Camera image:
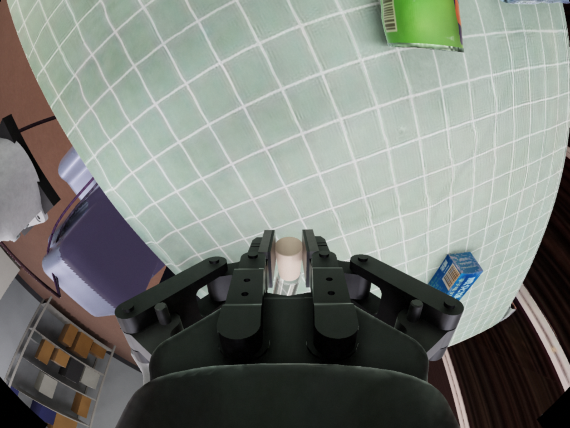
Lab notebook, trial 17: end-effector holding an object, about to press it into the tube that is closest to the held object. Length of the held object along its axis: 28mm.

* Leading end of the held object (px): (289, 273)
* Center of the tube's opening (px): (289, 274)
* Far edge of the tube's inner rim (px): (291, 265)
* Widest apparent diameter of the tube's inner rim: 23 px
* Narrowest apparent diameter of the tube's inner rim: 18 px
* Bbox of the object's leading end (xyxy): [278, 265, 300, 281]
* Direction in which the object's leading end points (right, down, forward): [0.03, 0.81, 0.59]
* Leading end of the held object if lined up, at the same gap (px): (289, 271)
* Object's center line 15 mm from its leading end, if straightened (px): (293, 259)
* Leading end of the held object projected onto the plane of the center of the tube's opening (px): (288, 275)

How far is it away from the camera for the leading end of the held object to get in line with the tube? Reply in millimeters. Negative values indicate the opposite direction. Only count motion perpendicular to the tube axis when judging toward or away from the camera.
1.6

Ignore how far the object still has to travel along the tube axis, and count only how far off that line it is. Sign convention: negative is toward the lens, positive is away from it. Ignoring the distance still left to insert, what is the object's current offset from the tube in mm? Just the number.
-1.6

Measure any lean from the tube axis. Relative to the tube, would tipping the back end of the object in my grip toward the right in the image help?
Yes
